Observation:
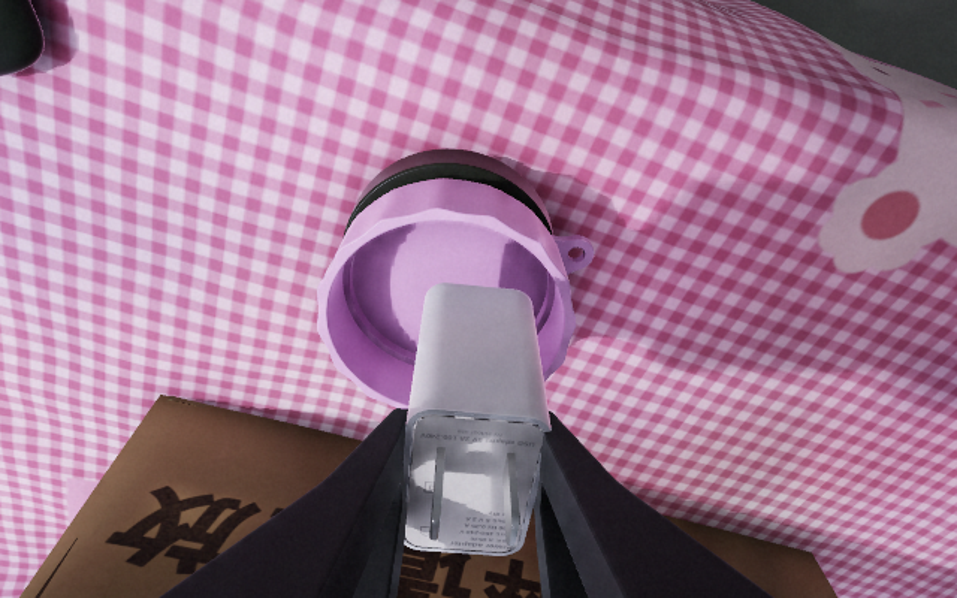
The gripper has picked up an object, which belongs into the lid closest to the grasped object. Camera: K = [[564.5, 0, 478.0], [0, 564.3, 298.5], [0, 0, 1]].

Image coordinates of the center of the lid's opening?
[446, 327]
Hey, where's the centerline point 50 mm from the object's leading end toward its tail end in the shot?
[469, 519]
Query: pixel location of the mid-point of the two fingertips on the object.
[472, 432]
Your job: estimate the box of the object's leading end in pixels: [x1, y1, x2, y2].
[416, 277, 535, 412]
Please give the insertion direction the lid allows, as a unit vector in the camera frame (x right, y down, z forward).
[0.01, -0.55, 0.83]
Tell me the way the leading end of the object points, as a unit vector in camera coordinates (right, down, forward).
[0.00, -0.54, 0.84]
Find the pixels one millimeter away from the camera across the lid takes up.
3.0
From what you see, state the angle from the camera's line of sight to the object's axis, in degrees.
38°
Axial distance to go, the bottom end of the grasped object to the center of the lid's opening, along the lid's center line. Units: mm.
7.7 mm
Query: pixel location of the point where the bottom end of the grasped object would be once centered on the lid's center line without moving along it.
[444, 345]
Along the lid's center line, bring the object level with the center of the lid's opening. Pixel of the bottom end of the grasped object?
[472, 332]
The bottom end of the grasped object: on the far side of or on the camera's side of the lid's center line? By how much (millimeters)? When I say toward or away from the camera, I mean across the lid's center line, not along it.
far side, 1.1 mm
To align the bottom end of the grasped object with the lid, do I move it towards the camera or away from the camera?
towards
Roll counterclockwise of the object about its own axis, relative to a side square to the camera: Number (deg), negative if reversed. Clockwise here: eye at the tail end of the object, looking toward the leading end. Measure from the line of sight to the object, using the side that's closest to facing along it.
-6
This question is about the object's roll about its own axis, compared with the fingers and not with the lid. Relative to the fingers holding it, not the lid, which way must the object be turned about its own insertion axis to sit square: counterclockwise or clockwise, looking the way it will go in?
Counterclockwise
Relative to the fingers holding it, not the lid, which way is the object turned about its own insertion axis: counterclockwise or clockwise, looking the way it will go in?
Clockwise
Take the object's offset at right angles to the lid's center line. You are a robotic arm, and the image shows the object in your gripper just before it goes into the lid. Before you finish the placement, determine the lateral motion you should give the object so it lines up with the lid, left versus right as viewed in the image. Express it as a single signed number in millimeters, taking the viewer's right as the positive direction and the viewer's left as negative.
-7.1 mm
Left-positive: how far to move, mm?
7.1 mm
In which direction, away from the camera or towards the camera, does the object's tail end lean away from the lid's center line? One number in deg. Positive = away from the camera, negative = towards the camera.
-1
